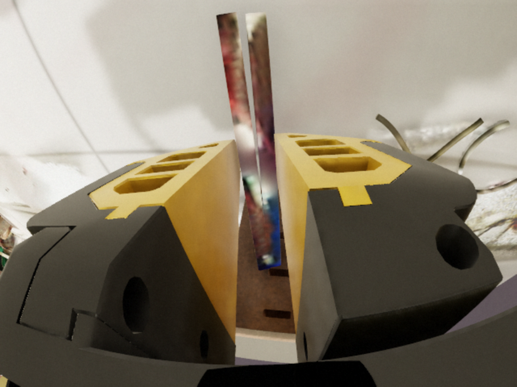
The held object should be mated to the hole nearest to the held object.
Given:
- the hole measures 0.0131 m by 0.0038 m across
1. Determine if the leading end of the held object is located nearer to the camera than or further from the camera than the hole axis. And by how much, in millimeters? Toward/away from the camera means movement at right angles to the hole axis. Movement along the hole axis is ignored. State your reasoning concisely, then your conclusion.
Leading end at [269, 266], hole at [281, 272]
Gap along the axis ≈ 4.7 mm
Pushed straight in, it lands at [270, 269]
Its miss has a component of 4.2 px further from the camera
Scale that way ≈ 1.89 px/mm
Offset = 4.2 / 1.89 = 2.2 mm
Final answer: further, 2.2 mm

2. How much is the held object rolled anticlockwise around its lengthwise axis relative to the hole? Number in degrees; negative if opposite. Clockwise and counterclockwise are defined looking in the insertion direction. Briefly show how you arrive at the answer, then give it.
Across its leading end, its midline runs from [257, 268] to [281, 264]
Matched to the hole, that would run from [258, 265] to [281, 267]
So it's rolled about 19° anticlockwise
Final answer: +19

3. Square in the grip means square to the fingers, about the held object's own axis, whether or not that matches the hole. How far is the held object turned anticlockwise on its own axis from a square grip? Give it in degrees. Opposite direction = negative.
+10

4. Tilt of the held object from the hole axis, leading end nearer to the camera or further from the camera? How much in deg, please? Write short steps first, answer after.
If it were straight, the held object would be seen about 22° from end-on
It's seen about 41° from end-on
Its back end leans 41 - 22 = 19° further from the camera, so its leading end points nearer to the camera
Final answer: nearer, 19°

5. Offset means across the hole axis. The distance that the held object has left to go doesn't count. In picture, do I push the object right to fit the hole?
Yes

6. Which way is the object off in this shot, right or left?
It's off to the left.
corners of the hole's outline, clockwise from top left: [269, 268], [295, 270], [295, 277], [268, 275]
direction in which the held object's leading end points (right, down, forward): [0.10, 0.83, 0.55]
